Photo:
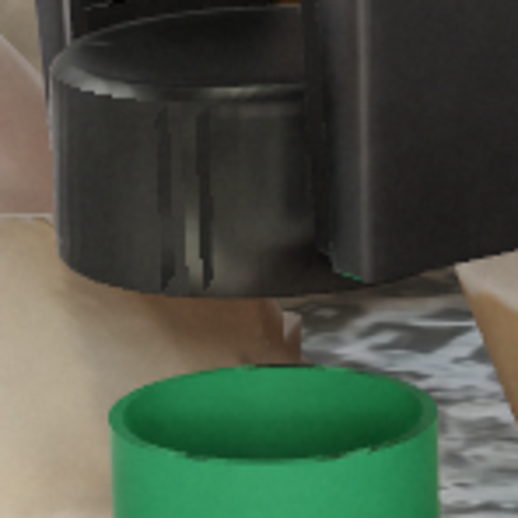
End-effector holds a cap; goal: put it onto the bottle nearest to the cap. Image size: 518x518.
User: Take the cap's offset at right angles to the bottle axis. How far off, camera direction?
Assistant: 5.4 mm too far from the camera.
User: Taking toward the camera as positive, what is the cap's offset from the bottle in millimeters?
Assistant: -5.4 mm
